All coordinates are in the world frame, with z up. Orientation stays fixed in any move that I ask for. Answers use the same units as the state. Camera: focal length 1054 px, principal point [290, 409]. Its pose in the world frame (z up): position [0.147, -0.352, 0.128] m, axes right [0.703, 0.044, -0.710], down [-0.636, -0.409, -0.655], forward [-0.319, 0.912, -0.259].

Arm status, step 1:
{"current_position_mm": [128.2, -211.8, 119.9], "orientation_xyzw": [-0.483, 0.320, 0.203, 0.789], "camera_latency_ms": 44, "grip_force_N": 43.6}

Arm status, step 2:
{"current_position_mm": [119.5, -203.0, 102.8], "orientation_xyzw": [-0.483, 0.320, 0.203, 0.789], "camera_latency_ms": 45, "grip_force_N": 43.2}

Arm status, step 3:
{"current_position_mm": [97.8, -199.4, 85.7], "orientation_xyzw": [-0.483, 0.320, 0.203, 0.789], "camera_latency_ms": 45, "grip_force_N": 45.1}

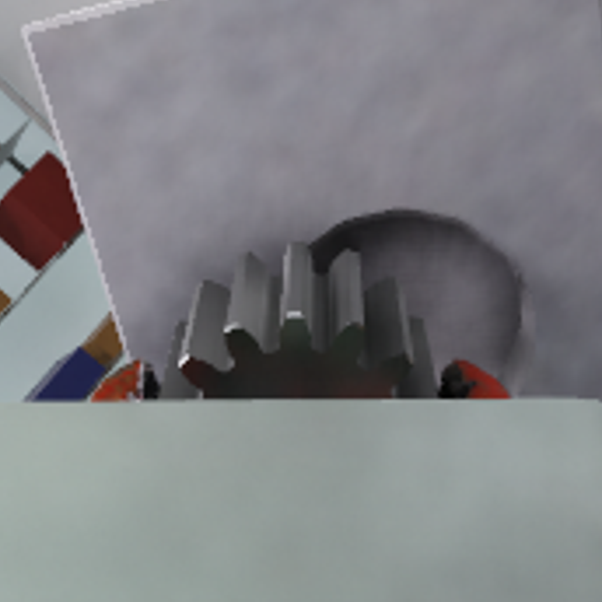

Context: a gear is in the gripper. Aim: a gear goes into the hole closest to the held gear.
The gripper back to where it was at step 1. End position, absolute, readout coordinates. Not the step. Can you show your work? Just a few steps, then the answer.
Now at [97.8, -199.4, 85.7]
Move by [30.4, -12.4, 34.2]
x: 97.8 + 30.4 = 128.2
y: -199.4 - 12.4 = -211.8
z: 85.7 + 34.2 = 119.9
Final answer: [128.2, -211.8, 119.9]

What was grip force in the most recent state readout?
45.1 N

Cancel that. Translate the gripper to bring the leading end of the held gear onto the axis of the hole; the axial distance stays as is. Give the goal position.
[110.5, -199.4, 75.3]
